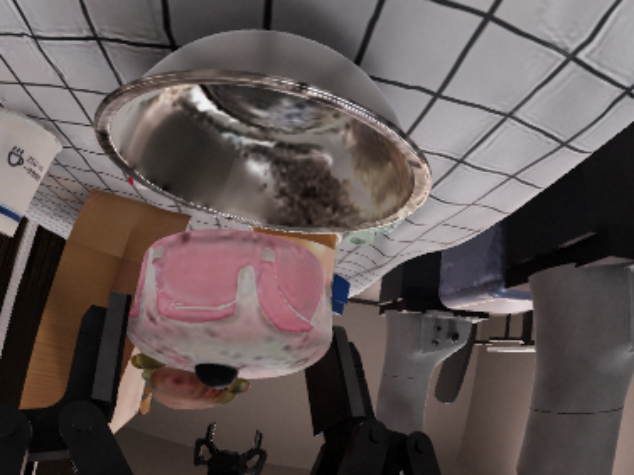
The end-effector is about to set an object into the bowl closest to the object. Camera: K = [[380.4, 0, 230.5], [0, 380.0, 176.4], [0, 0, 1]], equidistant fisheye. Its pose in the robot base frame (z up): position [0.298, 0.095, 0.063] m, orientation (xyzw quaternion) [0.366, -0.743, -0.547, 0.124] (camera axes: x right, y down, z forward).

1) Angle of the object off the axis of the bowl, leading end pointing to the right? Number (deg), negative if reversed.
-8
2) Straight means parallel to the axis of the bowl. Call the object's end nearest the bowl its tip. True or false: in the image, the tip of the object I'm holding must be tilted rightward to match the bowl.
True
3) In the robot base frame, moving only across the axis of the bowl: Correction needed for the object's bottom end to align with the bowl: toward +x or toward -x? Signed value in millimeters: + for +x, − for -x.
-1
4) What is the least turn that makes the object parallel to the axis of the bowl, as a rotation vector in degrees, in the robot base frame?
[-15, -3, 0]
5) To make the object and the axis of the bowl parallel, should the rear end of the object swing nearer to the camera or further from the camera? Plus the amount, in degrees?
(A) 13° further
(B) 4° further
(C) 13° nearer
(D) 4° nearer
A
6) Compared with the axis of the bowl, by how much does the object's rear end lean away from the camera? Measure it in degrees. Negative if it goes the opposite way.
-13
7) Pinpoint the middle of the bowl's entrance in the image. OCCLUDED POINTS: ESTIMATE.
(256, 182)
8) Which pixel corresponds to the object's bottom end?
(236, 265)
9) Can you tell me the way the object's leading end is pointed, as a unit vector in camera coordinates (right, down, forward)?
[0.08, -0.82, 0.57]
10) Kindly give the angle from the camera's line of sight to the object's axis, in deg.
69°
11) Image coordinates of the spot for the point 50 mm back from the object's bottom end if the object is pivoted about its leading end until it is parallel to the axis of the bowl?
(206, 396)
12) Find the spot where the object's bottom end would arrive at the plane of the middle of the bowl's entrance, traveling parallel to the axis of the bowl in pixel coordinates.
(254, 181)
